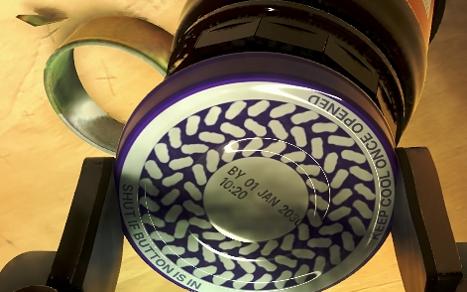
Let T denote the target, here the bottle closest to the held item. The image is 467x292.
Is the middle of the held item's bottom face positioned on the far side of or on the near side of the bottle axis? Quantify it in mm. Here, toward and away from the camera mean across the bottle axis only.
2 mm to the far side
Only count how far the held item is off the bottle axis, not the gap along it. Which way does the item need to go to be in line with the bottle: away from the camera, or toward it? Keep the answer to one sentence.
It needs to go toward the camera.
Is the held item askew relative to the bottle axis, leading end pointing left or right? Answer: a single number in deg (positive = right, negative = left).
-12
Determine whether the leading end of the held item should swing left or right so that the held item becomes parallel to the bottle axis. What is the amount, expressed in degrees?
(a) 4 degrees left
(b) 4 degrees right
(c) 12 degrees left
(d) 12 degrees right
d
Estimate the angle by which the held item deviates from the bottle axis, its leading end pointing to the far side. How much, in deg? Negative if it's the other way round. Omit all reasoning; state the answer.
+15
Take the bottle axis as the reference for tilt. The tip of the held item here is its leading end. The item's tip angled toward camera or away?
away
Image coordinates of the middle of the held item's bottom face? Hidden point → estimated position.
x=255, y=178
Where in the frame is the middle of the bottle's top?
x=270, y=136
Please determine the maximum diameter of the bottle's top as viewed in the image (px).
238
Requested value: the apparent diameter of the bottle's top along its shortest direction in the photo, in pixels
167
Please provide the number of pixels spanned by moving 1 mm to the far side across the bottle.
2.8
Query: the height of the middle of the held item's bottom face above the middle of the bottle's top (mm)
13
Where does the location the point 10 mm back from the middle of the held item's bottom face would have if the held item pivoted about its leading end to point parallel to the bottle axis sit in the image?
x=244, y=210
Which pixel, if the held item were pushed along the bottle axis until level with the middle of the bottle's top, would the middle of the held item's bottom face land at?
x=268, y=140
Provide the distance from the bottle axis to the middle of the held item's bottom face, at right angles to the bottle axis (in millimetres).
2
